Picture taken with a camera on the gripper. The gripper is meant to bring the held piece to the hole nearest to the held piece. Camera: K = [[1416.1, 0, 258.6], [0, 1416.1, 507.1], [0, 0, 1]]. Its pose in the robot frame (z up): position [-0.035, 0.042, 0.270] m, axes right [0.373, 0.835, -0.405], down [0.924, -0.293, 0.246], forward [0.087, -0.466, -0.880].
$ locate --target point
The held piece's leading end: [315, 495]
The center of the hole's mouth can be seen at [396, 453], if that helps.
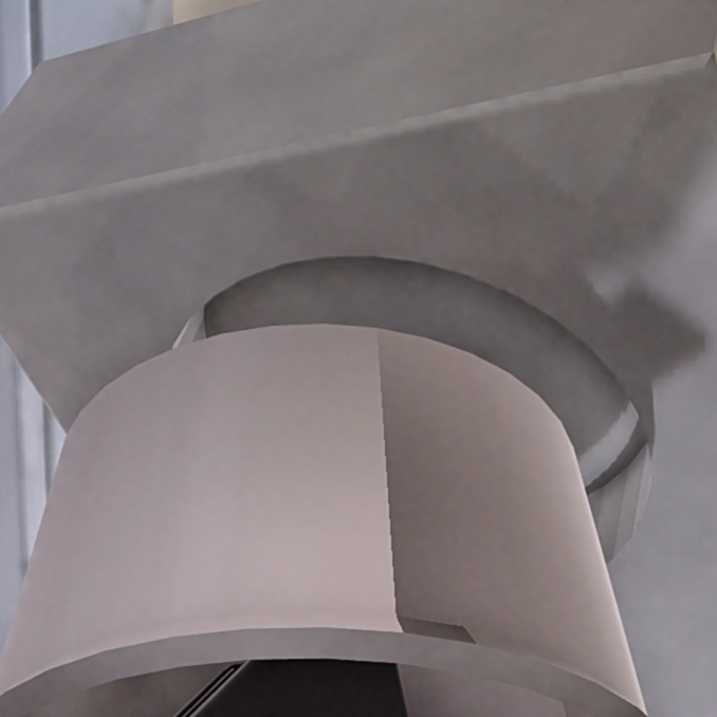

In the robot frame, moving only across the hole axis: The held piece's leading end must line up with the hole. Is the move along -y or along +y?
-y
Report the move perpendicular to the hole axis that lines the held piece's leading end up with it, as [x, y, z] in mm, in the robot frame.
[11.8, -3.1, -7.8]
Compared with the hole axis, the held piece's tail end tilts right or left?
right
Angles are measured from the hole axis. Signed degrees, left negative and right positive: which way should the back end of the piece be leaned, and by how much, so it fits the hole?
-16°
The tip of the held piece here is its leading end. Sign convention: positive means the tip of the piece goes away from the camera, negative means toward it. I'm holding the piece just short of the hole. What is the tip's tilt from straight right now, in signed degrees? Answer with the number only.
-4
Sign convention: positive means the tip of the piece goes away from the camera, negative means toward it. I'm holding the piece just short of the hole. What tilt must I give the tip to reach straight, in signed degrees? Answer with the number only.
4
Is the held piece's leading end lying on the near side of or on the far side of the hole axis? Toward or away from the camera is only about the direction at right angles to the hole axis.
near side
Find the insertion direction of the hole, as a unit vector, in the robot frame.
[-0.51, 0.17, -0.84]
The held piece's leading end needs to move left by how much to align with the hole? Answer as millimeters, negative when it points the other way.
-7.3
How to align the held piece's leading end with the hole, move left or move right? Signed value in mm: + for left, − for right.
-7.3
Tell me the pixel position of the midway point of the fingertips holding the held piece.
[302, 656]
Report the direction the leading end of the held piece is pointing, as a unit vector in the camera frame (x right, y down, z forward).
[0.03, -0.83, 0.56]
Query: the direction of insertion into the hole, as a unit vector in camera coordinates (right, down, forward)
[0.29, -0.73, 0.62]
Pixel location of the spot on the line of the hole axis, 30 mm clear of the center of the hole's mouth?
[335, 643]
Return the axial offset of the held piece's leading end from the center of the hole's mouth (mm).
20.8 mm
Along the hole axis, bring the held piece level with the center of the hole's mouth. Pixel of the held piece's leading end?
[362, 367]
